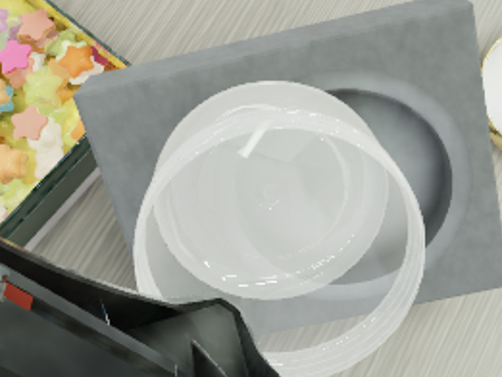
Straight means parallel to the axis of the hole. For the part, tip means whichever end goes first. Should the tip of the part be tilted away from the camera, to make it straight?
No
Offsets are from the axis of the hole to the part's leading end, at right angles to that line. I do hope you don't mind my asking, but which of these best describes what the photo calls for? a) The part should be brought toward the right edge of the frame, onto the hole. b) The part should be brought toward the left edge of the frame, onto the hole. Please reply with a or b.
a
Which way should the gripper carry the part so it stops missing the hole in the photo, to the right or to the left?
It should carry it to the right.
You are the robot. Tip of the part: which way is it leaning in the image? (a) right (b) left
b
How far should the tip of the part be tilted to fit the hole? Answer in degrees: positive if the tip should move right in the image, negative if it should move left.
+4°
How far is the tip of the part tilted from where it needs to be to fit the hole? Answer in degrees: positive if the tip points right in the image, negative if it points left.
-4°
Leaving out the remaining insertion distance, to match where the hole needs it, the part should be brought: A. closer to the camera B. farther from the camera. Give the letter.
B
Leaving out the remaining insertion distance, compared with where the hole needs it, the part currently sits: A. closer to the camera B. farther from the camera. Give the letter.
A
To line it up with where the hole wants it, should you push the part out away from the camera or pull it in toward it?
Push out
